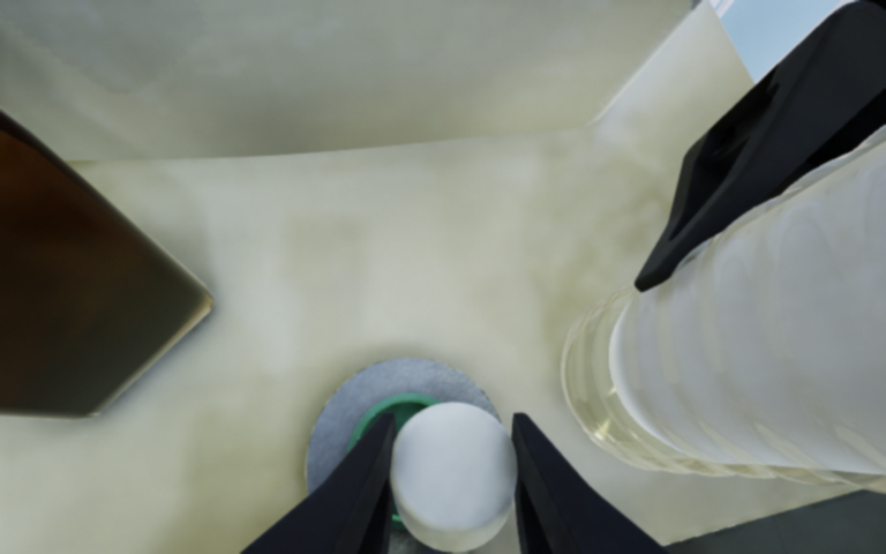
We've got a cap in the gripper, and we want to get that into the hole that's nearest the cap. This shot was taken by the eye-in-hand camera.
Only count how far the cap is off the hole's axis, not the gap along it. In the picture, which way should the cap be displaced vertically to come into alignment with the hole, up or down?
Up
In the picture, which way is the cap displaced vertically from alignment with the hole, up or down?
Down
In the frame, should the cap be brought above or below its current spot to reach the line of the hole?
Above
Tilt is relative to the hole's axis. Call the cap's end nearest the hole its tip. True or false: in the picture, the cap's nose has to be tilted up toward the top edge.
True
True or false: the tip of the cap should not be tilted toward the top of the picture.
False
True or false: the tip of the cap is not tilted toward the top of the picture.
True
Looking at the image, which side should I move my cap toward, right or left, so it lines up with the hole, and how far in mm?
Left, 10 mm
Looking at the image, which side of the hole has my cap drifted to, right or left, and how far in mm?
Right, 10 mm
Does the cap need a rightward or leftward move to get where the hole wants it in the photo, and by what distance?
Leftward, 10 mm
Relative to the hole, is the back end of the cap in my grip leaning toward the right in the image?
No
